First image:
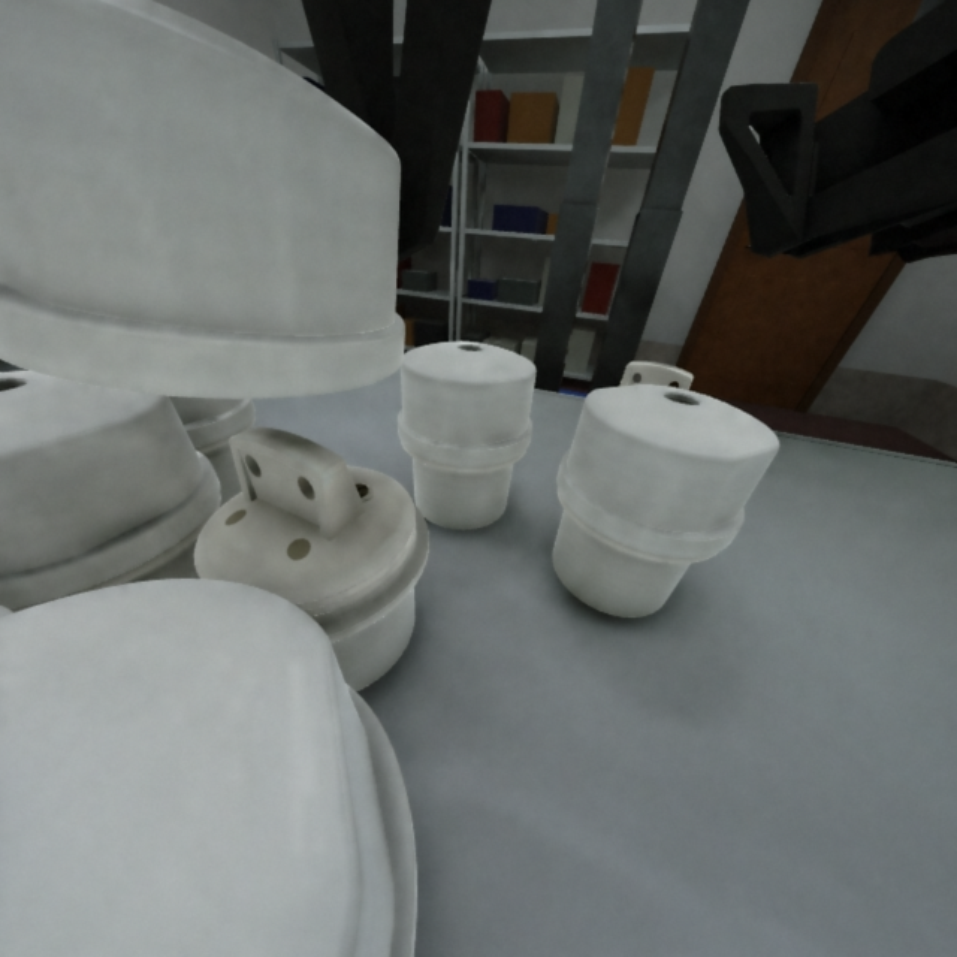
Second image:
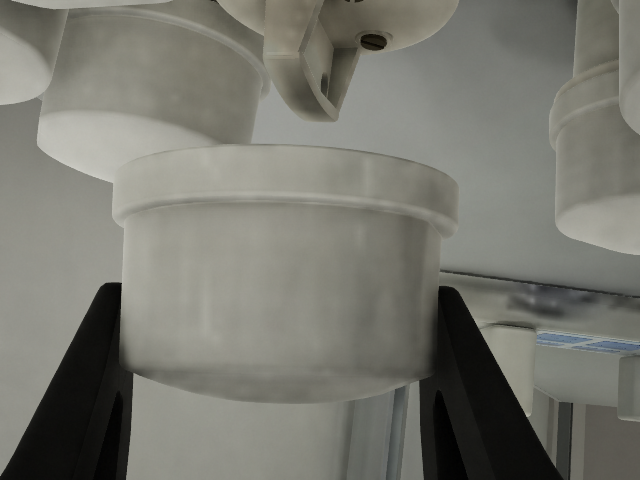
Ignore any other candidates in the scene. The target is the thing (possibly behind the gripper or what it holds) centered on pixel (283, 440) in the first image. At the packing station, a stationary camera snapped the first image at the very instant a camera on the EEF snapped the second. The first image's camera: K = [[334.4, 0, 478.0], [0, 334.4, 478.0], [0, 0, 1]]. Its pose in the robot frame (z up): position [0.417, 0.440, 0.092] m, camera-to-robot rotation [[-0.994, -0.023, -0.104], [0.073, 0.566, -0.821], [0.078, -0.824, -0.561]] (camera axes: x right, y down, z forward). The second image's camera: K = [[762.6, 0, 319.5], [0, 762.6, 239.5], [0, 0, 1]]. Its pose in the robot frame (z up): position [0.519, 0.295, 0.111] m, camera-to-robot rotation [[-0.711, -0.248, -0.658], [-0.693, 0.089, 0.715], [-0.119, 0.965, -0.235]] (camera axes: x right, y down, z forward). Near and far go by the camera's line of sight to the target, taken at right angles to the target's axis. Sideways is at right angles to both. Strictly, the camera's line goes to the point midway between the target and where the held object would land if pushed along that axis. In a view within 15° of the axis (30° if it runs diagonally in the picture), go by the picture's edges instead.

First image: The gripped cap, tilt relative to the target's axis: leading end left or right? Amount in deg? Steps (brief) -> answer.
Leading end at [242, 336]
30 mm back along its center line: [193, 56]
If it were straight, that would be at [156, 47]
The difference has a component of 39.6 px right
At about 11.93 px/mm, that's 39.6 / 11.93 = 3.3 mm
Its rear end leans asin(3.3 / 30) = 6° that way, so its leading end points left
Final answer: left, 6°

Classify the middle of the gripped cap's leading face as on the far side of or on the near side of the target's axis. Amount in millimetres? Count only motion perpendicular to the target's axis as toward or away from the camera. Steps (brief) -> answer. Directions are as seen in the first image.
The first image: leading end at [242, 336], target at [283, 440]
The second image: leading end at [288, 189], target at [302, 103]
Let g be the gap along the axis, d the offset away from the first image's camera, and s the offset to the right in the first image
s ≈ -1.6 mm
In the first image it looks 17.2 mm out along the axis: 0.9 g + 0.44 d + 0.01 s = 17.2
In the second image it looks 12.8 mm out along the axis: 0.92 g - 0.39 d + 0.08 s = 12.8
Solving: g = 16.4 mm, d = 5.6 mm
Final answer: far side, 5.6 mm
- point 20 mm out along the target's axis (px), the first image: [249, 318]
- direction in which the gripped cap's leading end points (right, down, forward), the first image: [-0.20, 0.82, 0.54]
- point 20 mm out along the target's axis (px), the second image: [286, 221]
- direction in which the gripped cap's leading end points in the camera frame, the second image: [0.03, -0.99, 0.15]
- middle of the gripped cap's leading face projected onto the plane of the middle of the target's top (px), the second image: [301, 88]
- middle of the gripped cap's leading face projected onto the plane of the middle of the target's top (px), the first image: [270, 428]

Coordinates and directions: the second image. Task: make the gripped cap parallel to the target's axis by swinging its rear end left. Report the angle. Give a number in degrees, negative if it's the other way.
6
